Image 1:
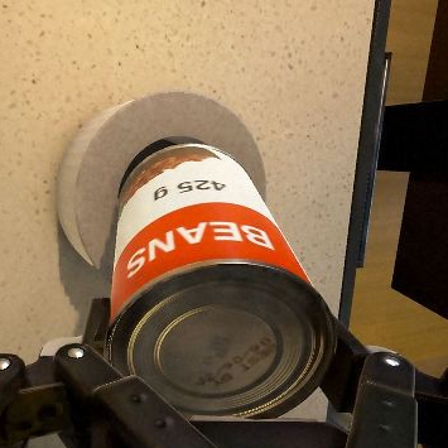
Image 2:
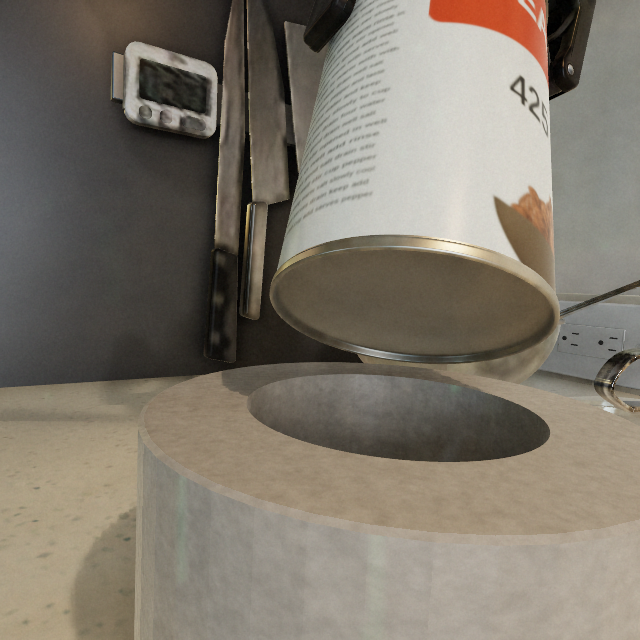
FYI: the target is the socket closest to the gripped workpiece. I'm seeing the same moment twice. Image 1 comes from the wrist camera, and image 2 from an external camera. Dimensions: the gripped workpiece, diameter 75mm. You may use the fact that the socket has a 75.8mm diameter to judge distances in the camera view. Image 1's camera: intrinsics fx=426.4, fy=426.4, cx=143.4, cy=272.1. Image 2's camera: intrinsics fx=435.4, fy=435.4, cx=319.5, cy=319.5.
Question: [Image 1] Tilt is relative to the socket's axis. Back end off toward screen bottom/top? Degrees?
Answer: Toward screen bottom, 23°
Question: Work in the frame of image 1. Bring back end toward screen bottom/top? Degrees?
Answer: Toward screen top, 23°
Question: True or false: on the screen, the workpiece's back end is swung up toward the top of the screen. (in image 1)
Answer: False
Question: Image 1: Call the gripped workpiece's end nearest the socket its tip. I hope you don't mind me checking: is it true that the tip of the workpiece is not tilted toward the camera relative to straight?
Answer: Yes
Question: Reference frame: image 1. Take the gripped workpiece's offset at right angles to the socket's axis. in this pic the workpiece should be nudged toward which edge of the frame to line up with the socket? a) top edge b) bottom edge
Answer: a
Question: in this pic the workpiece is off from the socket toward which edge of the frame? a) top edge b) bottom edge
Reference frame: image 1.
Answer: b
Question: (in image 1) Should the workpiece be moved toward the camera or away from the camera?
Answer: away from the camera
